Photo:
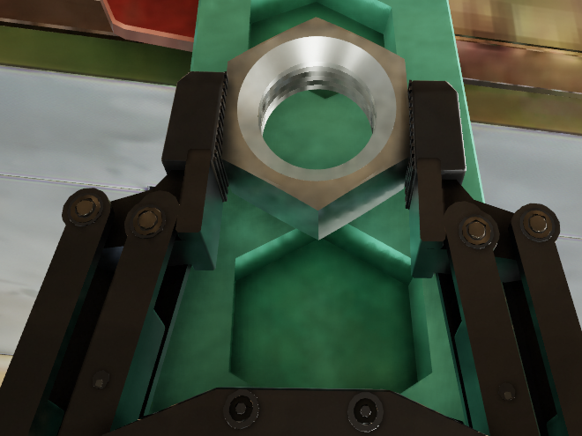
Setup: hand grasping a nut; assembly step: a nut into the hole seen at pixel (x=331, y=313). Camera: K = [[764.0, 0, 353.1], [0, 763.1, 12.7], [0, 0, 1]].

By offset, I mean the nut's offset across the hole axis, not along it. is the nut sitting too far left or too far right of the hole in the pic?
too far left
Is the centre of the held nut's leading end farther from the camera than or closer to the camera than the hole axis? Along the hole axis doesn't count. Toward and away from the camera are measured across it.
Farther
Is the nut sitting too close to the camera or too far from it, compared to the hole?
Too far
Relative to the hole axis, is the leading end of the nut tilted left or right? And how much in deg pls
Right, 5°
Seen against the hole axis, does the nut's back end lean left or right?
Left
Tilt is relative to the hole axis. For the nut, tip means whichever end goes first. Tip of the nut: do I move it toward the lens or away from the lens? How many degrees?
Toward the lens, 12°
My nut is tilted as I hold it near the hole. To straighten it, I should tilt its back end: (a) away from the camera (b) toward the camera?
a
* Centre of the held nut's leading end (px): (317, 145)
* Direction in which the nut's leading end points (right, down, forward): [-0.03, 0.53, 0.84]
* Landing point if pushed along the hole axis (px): (307, 190)
